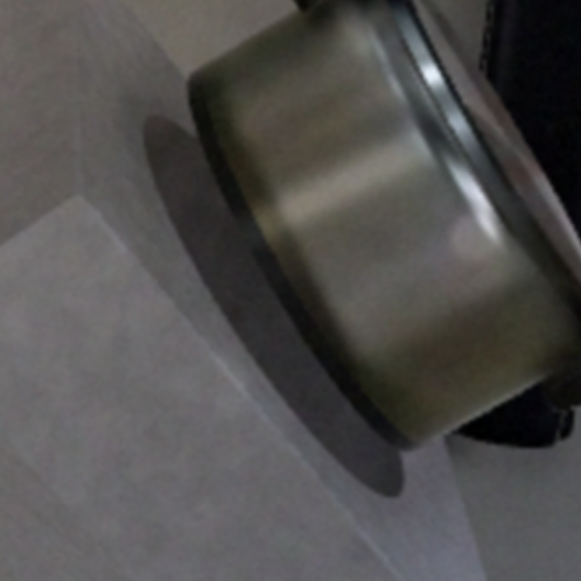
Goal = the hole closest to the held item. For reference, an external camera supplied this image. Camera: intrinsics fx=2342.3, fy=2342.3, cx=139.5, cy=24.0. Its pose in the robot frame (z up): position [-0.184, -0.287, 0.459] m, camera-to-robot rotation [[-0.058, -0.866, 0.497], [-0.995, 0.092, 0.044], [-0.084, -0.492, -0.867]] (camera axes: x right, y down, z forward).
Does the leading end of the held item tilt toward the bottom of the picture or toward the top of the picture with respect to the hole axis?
Up

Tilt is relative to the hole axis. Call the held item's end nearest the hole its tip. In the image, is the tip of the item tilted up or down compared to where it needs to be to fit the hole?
up

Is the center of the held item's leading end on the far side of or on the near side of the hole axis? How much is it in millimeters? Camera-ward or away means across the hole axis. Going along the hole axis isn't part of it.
Hard to tell from this view: somewhere between 3.0 mm to the far side and 15.0 mm to the far side. I'd look again from closer, or from another side.

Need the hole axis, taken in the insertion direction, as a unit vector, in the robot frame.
[-0.35, 0.86, -0.37]

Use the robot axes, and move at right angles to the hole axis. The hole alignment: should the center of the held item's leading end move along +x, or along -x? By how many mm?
-x, 6.2 mm

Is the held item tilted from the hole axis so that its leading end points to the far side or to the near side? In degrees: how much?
Near side, 0.3°

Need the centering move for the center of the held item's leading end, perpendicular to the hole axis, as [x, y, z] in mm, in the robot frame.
[-6.2, -0.2, 5.2]
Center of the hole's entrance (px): (275, 301)
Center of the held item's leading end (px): (303, 258)
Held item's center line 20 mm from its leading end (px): (409, 196)
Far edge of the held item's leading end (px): (334, 238)
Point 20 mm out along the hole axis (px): (378, 233)
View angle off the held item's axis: 79.6°
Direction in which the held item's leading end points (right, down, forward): [-0.84, 0.51, 0.19]
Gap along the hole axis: 6.4 mm
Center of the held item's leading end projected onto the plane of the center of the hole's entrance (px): (271, 279)
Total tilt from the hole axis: 3.6°
